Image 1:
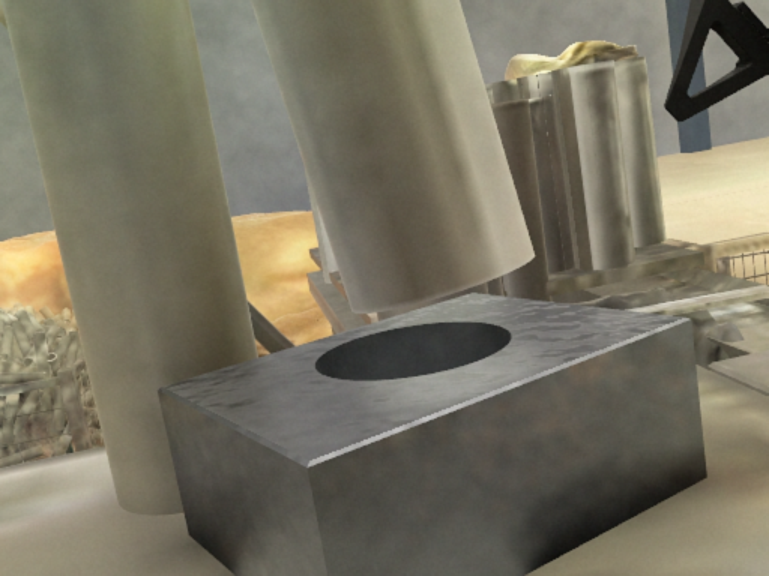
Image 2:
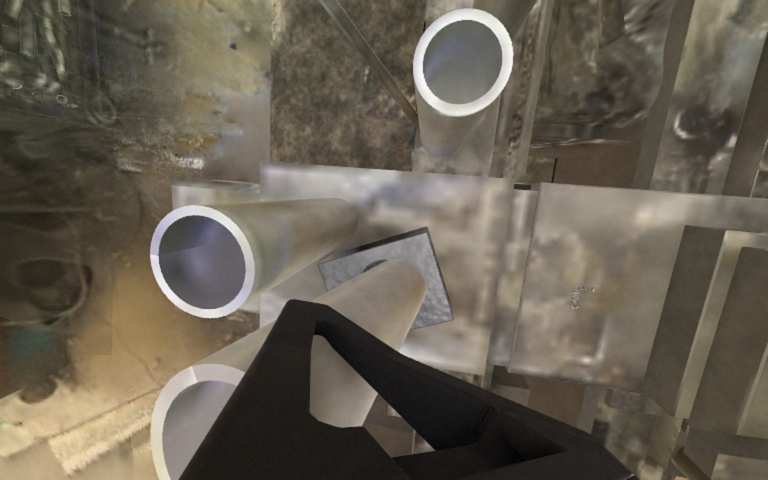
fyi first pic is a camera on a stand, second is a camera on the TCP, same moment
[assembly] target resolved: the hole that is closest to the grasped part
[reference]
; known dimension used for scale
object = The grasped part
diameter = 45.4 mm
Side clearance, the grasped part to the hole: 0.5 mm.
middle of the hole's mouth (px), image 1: (412, 348)
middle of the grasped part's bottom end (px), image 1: (442, 281)
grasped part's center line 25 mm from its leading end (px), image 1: (411, 181)
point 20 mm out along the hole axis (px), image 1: (399, 265)
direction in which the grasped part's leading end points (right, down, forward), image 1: [0.30, 0.95, 0.12]
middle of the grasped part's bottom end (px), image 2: (396, 287)
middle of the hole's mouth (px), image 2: (385, 286)
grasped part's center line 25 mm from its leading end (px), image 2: (388, 296)
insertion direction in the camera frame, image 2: [0.15, -0.16, 0.98]
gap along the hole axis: 13.4 mm
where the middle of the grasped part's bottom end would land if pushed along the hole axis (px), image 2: (398, 282)
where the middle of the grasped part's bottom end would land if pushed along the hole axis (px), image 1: (450, 335)
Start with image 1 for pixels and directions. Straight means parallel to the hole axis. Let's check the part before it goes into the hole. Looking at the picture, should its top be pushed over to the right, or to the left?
Right
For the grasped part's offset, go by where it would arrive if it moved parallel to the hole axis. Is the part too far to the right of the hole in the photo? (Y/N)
Y
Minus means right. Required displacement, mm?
9.4 mm
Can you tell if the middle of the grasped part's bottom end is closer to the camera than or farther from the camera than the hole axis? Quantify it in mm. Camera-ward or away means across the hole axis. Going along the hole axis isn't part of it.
6.8 mm farther
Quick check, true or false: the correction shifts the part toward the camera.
True
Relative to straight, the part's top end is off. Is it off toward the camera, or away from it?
away
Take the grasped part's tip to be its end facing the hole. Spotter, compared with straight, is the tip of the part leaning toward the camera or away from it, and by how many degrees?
Toward the camera, 3°
